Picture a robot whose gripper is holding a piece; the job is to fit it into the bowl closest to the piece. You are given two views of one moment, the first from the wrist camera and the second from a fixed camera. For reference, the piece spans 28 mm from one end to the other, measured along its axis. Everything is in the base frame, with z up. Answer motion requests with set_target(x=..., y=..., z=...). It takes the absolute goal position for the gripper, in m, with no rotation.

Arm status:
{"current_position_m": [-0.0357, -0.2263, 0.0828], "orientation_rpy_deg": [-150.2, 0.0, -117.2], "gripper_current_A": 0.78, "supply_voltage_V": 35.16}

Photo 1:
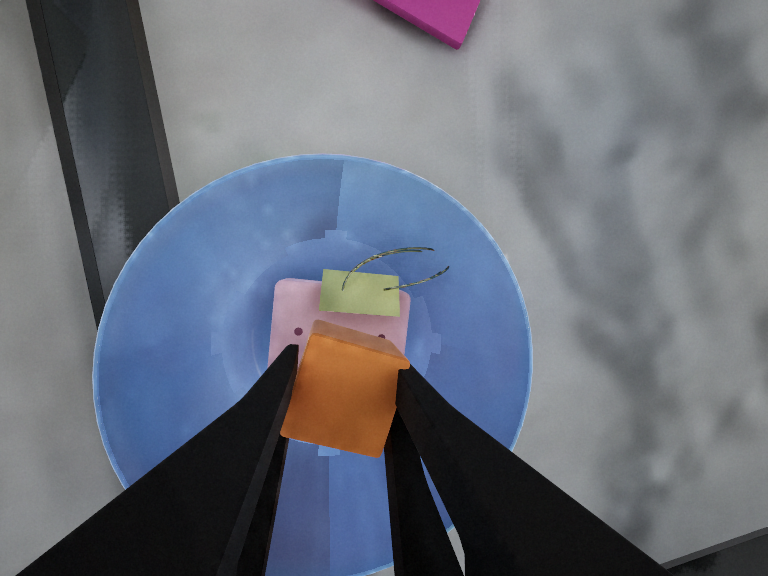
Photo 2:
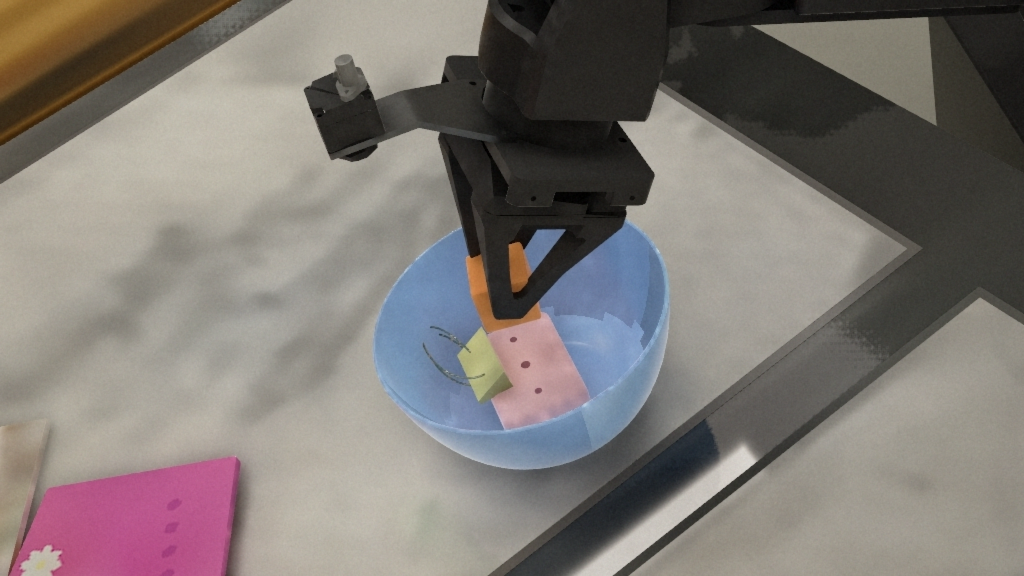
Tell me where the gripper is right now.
[-0.0357, -0.2263, 0.0828]
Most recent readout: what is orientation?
[-150.2, 0.0, -117.2]
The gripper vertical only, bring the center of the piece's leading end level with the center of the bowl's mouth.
set_target(x=-0.0357, y=-0.2263, z=0.0807)
